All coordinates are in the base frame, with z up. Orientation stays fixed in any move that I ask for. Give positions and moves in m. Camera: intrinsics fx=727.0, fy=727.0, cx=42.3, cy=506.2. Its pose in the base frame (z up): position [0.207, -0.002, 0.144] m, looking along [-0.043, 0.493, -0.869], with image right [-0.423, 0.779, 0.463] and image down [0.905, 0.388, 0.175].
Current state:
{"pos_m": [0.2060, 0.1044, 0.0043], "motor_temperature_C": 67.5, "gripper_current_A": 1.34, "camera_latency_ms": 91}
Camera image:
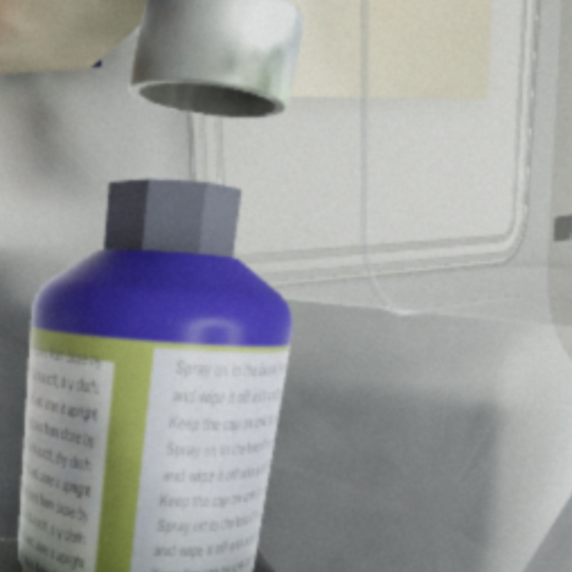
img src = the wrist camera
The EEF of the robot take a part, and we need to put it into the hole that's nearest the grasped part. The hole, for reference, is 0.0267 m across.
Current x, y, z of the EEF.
[0.2060, 0.1044, 0.0043]
